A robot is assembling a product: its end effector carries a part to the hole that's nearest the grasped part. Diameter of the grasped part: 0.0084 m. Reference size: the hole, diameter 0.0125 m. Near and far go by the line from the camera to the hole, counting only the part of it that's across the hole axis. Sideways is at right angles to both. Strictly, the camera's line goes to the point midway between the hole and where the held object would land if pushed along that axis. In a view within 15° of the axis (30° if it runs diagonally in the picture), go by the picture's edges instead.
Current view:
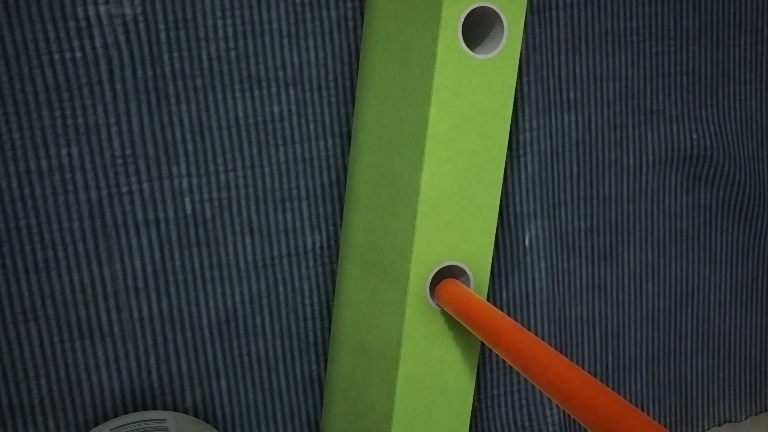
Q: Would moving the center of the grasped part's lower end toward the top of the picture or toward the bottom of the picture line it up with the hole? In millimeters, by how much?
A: Up, 1.6 mm

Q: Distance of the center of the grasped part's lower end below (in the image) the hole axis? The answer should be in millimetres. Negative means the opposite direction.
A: +1.6

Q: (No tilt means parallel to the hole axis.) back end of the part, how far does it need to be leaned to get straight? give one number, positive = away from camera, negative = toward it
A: +4°

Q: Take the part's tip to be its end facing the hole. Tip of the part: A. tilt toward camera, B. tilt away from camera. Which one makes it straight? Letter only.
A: A

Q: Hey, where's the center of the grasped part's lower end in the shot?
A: [448, 292]

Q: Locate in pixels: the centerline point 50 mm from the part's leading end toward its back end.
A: [531, 357]

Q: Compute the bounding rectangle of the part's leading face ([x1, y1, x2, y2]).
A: [434, 277, 462, 307]

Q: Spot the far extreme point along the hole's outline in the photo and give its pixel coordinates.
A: [466, 297]

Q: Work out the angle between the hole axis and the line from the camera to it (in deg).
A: 30 degrees

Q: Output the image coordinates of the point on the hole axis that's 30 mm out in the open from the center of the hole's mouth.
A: [504, 319]

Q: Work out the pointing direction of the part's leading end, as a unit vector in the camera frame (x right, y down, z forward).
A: [-0.28, -0.19, 0.94]

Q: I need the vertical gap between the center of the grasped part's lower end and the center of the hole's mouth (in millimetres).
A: 1.1 mm

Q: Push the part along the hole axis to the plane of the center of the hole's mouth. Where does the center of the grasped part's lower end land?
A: [446, 291]

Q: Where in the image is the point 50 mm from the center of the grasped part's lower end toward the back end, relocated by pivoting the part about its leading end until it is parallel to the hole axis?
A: [548, 354]
